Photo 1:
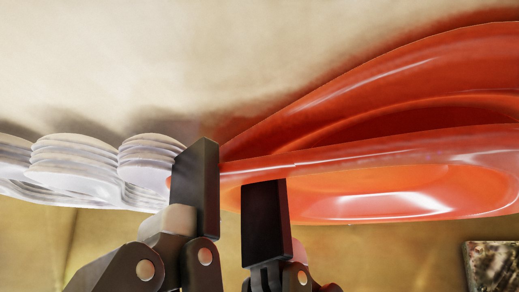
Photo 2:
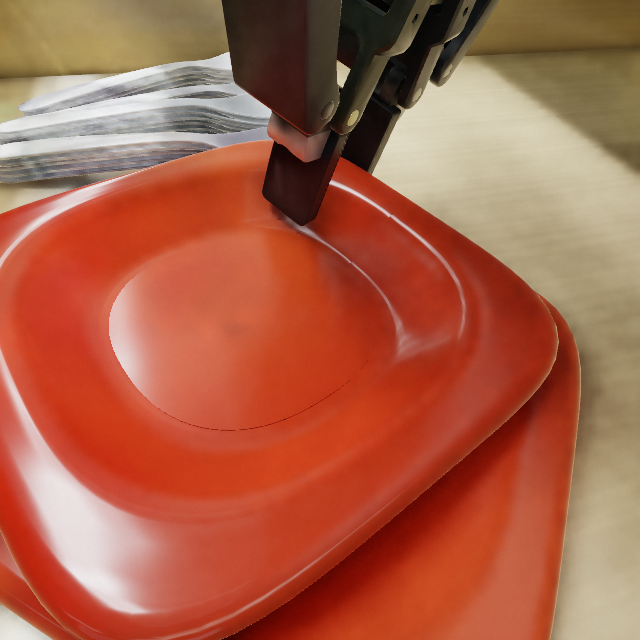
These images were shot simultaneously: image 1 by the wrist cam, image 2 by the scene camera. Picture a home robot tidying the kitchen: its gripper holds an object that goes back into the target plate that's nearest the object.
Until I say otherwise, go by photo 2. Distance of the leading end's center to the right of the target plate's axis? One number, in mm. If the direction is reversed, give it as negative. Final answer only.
-14

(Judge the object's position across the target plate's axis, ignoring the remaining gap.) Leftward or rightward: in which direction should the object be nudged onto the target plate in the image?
Rightward

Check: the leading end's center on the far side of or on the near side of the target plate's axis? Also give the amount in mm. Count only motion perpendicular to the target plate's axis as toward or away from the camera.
20 mm to the far side

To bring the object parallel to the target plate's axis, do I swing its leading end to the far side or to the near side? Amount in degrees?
0 degrees

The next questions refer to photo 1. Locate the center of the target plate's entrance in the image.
(411, 166)

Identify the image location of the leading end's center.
(359, 173)

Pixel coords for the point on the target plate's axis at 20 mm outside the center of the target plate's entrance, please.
(416, 209)

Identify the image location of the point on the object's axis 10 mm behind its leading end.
(360, 193)

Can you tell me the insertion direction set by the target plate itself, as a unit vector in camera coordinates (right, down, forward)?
[0.02, -0.94, 0.33]

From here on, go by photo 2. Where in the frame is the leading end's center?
(246, 316)

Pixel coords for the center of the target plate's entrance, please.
(292, 366)

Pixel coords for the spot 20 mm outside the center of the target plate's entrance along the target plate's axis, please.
(294, 319)

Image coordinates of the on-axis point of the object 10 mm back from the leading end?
(244, 293)

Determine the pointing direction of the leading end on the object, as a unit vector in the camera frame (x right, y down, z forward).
[-0.06, 0.69, 0.72]

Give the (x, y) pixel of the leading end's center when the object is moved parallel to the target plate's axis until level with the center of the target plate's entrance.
(246, 317)

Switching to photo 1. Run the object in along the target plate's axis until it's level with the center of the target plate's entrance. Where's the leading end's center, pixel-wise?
(358, 172)

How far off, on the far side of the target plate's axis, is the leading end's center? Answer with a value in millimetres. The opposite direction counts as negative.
5
